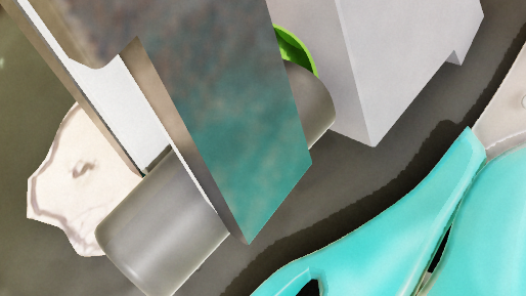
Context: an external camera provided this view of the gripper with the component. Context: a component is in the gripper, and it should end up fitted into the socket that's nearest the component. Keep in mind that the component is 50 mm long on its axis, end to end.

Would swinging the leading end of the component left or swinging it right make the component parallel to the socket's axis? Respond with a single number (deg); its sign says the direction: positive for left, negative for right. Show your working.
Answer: Leading end at x=297, y=88
30 mm back along its center line: x=196, y=193
If it were straight, that would be at x=199, y=196
The difference has a component of 3.9 px left
At about 5.44 px/mm, that's 3.9 / 5.44 = 0.7 mm
Its rear end leans asin(0.7 / 30) = 1° that way, so its leading end points right
So: 1
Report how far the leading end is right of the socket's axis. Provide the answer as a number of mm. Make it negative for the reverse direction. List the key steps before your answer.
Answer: Leading end at x=297, y=88, socket at x=273, y=55
Gap along the axis ≈ 3.8 mm
Pushed straight in, it lands at x=308, y=75
Its miss has a component of 39.3 px right
Scale that way ≈ 4.86 px/mm
Offset = 39.3 / 4.86 = 8.1 mm
So: 8.1
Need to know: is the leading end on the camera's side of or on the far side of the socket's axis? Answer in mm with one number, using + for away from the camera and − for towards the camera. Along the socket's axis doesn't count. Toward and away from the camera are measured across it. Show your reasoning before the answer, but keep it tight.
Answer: Leading end at x=297, y=88, socket at x=273, y=55
Gap along the axis ≈ 3.8 mm
Pushed straight in, it lands at x=308, y=75
Its miss has a component of 8.0 px towards the camera
Scale that way ≈ 2.34 px/mm
Offset = 8.0 / 2.34 = 3.4 mm
So: -3.4
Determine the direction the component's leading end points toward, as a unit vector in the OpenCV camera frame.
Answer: [0.69, -0.66, 0.29]
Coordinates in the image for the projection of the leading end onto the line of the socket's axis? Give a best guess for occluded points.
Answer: x=262, y=67
